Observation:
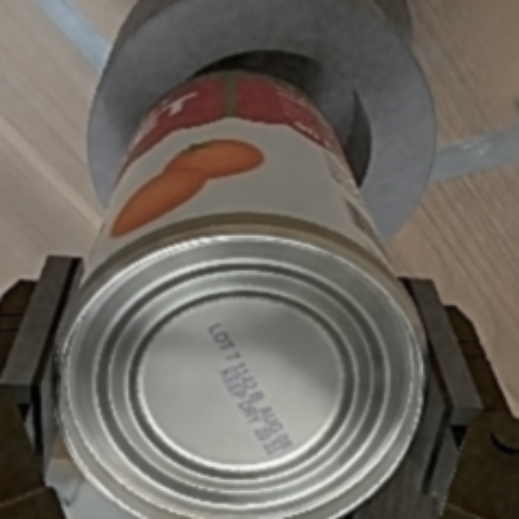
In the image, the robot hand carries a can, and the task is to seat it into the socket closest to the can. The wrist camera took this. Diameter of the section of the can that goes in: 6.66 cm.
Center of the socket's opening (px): (263, 154)
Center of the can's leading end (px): (234, 175)
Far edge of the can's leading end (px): (244, 270)
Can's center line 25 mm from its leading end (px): (235, 210)
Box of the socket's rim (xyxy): [154, 50, 371, 245]
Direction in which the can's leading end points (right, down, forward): [-0.03, -0.33, 0.94]
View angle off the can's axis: 22.6°
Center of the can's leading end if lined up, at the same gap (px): (264, 161)
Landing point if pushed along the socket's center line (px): (234, 167)
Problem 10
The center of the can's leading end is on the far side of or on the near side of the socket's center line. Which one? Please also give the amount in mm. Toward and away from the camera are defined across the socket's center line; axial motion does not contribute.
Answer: 4 mm to the far side
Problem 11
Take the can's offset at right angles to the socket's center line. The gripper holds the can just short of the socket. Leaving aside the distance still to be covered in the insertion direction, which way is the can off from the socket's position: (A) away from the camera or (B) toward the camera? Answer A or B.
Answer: A
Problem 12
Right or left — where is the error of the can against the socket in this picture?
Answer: Left
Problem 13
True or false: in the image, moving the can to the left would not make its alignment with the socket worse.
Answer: False
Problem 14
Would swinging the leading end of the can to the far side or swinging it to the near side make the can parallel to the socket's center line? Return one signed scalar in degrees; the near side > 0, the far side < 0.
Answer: 6.6
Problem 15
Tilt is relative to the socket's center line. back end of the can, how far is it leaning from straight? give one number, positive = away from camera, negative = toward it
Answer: -6.6°
